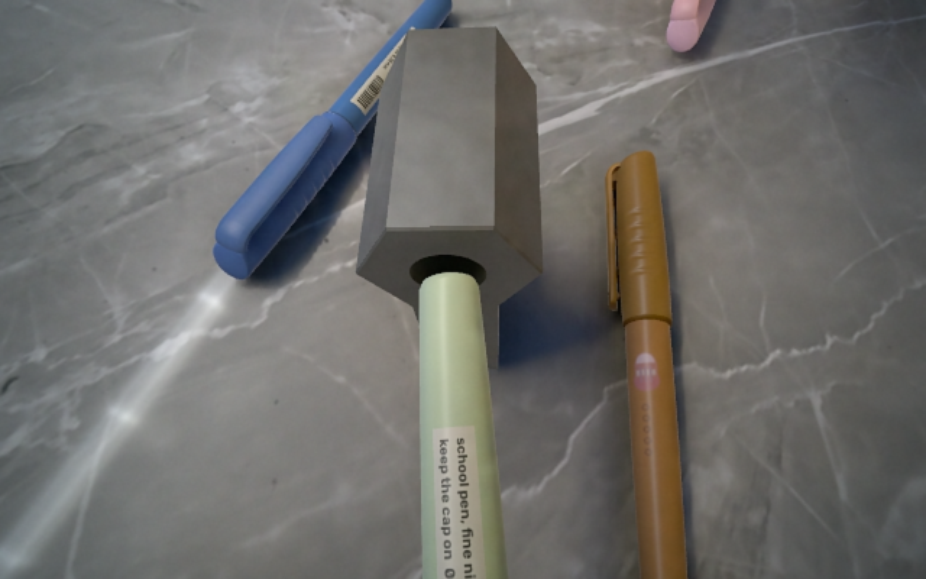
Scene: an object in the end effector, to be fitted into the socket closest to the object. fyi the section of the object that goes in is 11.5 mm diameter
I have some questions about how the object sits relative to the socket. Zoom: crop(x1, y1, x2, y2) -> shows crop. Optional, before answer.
crop(220, 119, 680, 579)
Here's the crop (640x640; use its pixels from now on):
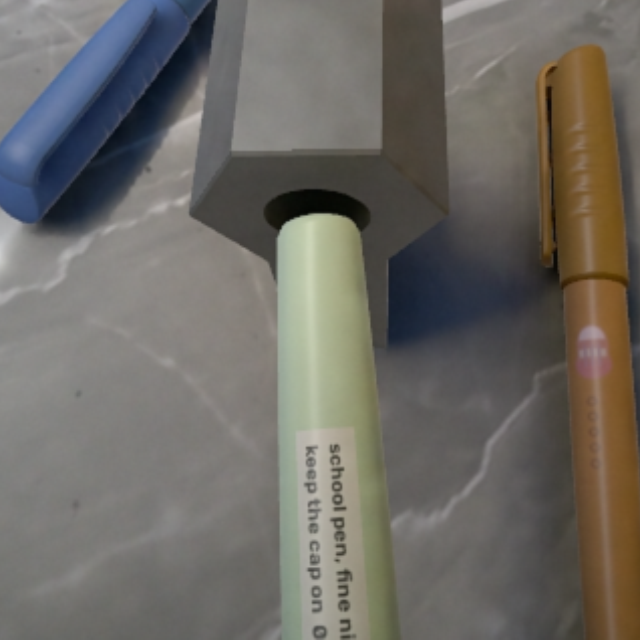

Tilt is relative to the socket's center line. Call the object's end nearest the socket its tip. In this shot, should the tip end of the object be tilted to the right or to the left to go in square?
It should be tilted to the right.

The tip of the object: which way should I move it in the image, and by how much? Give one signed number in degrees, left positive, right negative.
-6°

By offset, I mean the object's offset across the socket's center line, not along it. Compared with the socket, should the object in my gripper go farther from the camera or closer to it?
It should go farther from the camera.

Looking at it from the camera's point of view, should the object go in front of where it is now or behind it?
behind

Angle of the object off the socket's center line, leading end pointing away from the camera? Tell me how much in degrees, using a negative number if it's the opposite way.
-5

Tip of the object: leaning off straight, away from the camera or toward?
Toward

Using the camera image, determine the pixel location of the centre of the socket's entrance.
(317, 216)

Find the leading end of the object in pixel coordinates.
(318, 223)

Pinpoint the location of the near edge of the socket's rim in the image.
(318, 189)

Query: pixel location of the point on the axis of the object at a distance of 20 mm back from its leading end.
(328, 394)

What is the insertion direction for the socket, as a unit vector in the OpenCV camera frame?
[0.03, -0.89, 0.45]

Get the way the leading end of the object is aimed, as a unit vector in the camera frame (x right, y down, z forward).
[-0.06, -0.93, 0.36]

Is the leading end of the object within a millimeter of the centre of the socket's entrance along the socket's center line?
No

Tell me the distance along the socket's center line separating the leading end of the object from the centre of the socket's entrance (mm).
6.2

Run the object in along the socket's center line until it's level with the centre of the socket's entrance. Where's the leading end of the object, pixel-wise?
(320, 178)

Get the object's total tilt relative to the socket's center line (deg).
8
